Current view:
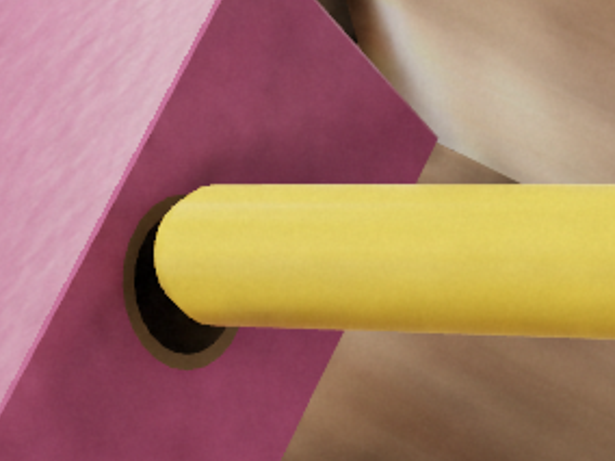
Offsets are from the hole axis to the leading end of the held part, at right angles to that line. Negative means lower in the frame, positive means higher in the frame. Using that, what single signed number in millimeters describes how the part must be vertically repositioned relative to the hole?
-3.0 mm
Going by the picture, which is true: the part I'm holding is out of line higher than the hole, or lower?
higher
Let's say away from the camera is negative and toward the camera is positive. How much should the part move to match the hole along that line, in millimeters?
-5.7 mm
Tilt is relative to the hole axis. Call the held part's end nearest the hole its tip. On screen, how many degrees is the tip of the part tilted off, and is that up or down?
3°, up
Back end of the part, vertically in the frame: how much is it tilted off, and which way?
3°, down
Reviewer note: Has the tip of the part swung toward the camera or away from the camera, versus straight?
The tip has swung 2° toward the camera.
